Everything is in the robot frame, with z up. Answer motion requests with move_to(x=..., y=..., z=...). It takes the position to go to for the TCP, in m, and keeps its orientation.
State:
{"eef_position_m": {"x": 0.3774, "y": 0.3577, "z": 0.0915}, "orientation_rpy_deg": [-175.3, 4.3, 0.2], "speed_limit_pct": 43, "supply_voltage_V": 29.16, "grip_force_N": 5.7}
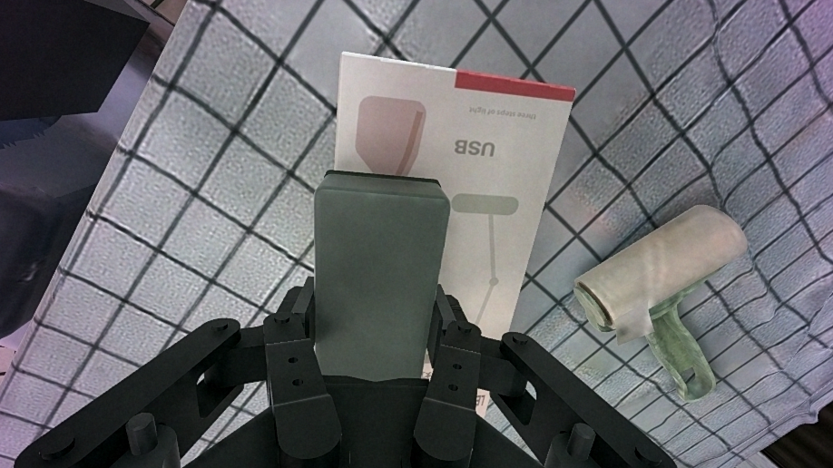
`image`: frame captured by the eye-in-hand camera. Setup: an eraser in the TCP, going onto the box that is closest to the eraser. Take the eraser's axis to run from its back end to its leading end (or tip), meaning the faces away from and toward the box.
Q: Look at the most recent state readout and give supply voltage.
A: 29.16 V
